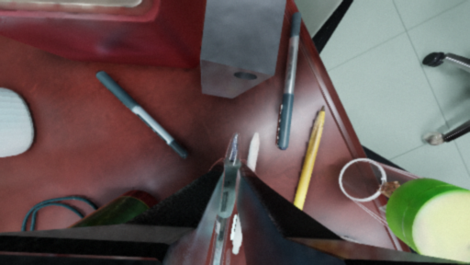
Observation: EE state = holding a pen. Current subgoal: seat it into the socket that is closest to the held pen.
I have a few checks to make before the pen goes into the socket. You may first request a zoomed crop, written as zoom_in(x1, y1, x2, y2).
zoom_in(160, 40, 340, 220)
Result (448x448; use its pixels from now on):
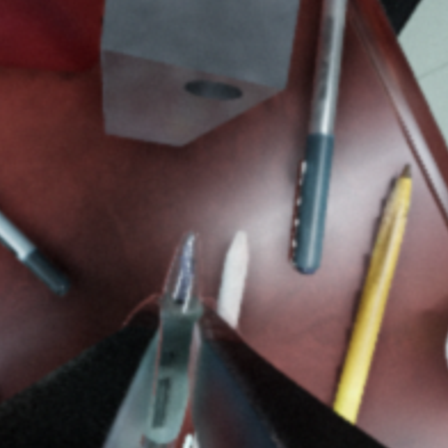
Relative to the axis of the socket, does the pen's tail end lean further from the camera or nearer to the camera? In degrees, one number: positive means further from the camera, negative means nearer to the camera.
16
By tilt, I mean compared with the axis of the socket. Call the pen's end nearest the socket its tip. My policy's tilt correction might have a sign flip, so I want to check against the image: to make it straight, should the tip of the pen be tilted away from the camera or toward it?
The tip should be tilted away from the camera.
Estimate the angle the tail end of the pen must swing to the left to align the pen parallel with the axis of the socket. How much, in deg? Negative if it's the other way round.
-1
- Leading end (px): [191, 232]
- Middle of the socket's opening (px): [213, 90]
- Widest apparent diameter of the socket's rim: 59 px
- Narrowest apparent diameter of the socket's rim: 18 px
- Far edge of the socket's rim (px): [212, 99]
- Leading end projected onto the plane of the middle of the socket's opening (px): [211, 90]
